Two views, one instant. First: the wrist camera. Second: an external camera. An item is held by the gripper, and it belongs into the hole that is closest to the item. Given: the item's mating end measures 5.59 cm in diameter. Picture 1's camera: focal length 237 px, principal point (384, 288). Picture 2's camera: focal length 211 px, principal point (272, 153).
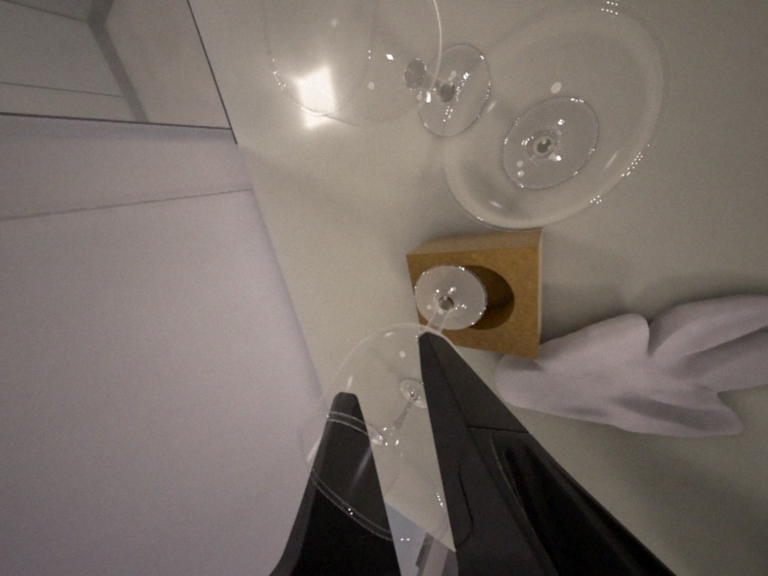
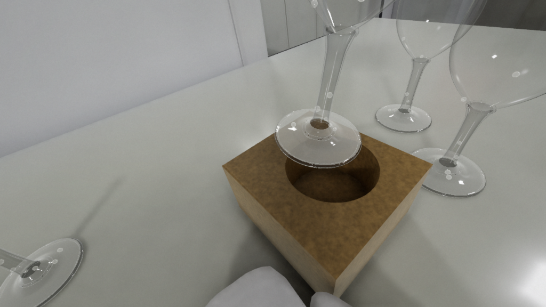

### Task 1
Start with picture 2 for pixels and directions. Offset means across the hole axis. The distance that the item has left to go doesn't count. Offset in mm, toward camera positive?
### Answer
-15 mm
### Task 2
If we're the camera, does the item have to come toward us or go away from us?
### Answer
toward us
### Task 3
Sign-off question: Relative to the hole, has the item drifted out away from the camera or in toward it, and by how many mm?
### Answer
Out away from the camera, 15 mm
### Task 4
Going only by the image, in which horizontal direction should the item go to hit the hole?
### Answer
Rightward
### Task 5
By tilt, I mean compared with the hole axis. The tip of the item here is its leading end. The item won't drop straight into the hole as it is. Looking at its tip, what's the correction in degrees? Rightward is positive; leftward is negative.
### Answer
+9°
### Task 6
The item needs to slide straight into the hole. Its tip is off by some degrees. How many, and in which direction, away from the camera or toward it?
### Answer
3 degrees, away from the camera.
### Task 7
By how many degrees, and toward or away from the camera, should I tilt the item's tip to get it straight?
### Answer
3 degrees, toward the camera.
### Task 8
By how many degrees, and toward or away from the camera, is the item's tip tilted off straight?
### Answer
3 degrees, away from the camera.
